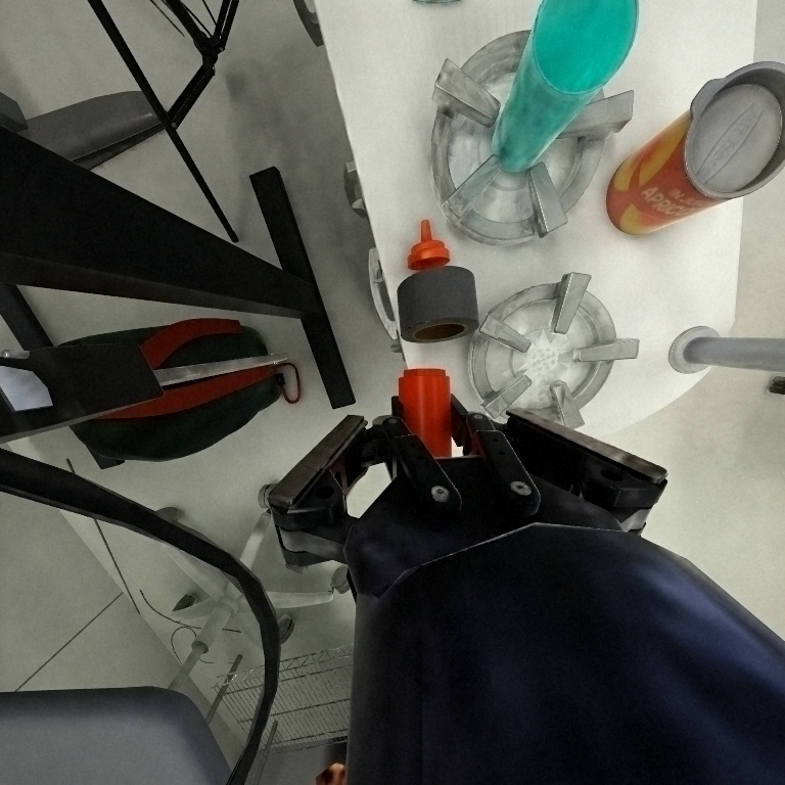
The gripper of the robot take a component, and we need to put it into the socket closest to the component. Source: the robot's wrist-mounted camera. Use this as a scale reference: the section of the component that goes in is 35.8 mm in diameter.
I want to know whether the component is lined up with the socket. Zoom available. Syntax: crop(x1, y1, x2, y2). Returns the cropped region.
crop(360, 300, 550, 490)
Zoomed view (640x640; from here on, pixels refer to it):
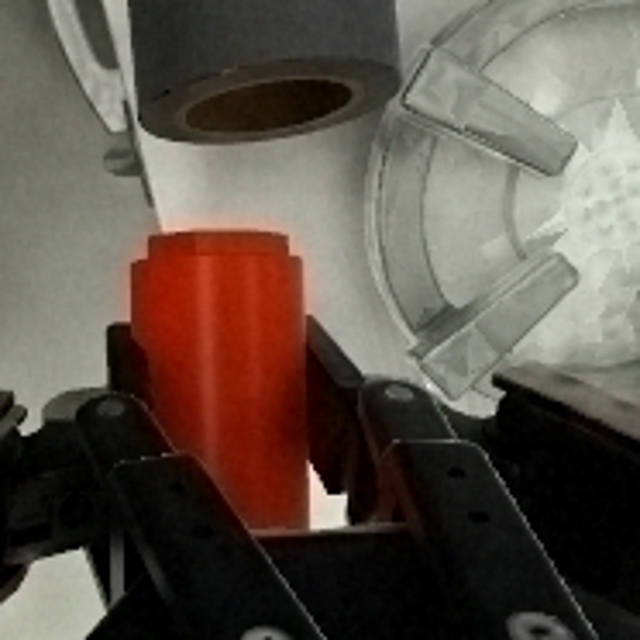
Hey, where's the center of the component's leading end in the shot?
(215,238)
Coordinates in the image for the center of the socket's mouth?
(266,109)
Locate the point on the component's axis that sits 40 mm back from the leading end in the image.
(216,433)
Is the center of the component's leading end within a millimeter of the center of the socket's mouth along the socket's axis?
No
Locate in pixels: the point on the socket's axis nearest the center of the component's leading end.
(279,240)
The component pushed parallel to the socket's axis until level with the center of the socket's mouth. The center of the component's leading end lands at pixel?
(202,97)
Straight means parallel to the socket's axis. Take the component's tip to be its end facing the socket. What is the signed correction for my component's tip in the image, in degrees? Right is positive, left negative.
-5°
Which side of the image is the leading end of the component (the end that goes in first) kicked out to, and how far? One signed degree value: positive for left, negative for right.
-5°
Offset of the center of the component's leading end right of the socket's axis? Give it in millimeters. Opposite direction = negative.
-13
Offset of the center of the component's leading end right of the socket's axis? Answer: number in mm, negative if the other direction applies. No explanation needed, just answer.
-13
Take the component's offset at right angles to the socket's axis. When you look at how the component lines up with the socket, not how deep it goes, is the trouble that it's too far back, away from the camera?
No
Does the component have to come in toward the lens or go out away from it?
out
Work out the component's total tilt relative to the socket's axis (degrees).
5 degrees
